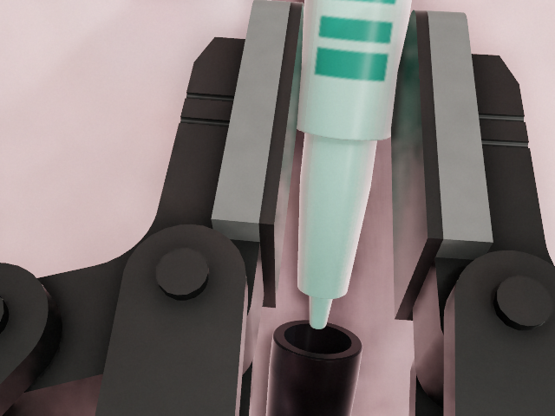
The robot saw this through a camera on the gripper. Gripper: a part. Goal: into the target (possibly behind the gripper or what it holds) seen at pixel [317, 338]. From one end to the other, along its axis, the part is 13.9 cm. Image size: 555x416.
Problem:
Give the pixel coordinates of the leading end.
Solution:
[317, 327]
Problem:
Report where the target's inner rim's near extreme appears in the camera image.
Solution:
[315, 353]
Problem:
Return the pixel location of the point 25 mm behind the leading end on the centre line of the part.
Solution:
[333, 197]
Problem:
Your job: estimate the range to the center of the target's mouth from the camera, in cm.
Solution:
11.4 cm
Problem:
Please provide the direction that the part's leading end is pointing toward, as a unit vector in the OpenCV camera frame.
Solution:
[-0.09, 0.94, 0.32]
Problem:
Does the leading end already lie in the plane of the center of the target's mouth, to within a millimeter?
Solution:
Yes
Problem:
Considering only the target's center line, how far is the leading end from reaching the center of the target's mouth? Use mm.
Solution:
1 mm
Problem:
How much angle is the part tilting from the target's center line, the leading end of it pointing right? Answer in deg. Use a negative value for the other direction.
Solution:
0
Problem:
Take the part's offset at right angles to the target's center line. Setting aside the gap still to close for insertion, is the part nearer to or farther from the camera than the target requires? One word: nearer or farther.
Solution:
farther
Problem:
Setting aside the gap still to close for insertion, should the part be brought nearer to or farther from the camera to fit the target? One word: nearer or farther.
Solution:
nearer
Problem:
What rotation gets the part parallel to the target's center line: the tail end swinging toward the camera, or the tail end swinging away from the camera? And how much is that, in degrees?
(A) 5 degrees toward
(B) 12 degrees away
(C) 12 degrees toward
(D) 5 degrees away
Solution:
D
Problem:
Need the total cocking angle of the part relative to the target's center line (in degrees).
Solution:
5
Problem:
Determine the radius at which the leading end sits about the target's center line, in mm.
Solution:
3
